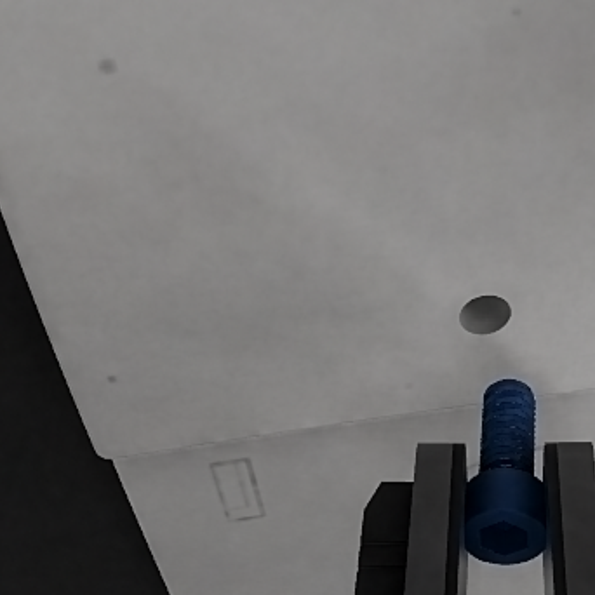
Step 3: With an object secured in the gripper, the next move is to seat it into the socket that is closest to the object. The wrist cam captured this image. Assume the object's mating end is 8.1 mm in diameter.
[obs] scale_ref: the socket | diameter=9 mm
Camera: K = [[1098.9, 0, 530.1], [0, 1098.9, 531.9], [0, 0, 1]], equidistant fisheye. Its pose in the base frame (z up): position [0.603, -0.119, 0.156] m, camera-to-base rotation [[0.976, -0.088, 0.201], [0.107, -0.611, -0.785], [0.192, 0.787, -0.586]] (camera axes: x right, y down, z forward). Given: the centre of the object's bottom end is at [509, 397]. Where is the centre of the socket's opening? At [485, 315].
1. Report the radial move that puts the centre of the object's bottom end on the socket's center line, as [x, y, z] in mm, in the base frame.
[0.5, -4.2, 0.0]
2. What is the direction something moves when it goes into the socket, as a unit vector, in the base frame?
[0.00, 0.00, -1.00]
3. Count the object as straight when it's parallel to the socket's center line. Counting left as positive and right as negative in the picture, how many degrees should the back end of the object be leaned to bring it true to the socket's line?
-11°
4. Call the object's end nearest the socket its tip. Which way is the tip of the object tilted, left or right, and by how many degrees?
Right, 11 degrees
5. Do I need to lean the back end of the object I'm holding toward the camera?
No.
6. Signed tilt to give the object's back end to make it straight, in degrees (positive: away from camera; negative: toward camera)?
+4°
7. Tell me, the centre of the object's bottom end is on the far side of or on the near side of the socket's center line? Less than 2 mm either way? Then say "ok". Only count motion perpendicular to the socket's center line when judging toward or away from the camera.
near side
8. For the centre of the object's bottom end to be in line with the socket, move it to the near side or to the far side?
far side
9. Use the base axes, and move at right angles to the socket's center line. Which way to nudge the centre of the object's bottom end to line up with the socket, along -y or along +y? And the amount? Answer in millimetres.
-y, 4.2 mm
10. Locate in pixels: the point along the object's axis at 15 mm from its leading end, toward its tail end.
[506, 469]
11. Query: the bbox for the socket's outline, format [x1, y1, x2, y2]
[460, 296, 510, 334]
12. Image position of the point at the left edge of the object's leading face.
[483, 400]
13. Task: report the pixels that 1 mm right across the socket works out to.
5.7
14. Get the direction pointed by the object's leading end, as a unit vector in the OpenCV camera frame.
[0.01, -0.78, 0.62]
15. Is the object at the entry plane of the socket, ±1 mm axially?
no
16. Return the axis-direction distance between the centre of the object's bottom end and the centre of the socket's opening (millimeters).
24.4 mm
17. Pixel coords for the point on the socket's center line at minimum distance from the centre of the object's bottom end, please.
[510, 416]
